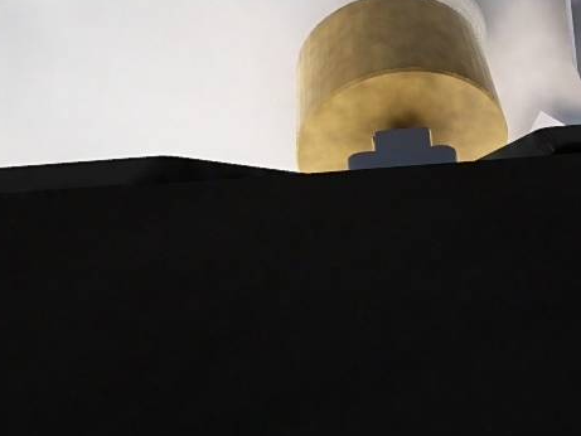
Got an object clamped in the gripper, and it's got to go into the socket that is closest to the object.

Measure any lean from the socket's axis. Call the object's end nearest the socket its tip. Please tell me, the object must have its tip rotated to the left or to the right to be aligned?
To the left.
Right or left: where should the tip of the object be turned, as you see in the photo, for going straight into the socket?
left
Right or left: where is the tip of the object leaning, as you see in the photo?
right
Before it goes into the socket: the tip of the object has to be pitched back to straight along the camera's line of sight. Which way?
Away from the lens
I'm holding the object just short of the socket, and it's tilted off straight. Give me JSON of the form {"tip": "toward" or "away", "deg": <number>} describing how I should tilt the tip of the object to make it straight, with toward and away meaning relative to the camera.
{"tip": "away", "deg": 8.7}
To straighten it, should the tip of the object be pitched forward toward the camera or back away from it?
The tip should be pitched back away from the camera.
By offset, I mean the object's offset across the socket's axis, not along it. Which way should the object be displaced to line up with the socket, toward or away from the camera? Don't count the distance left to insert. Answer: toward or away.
away
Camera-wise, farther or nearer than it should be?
Nearer
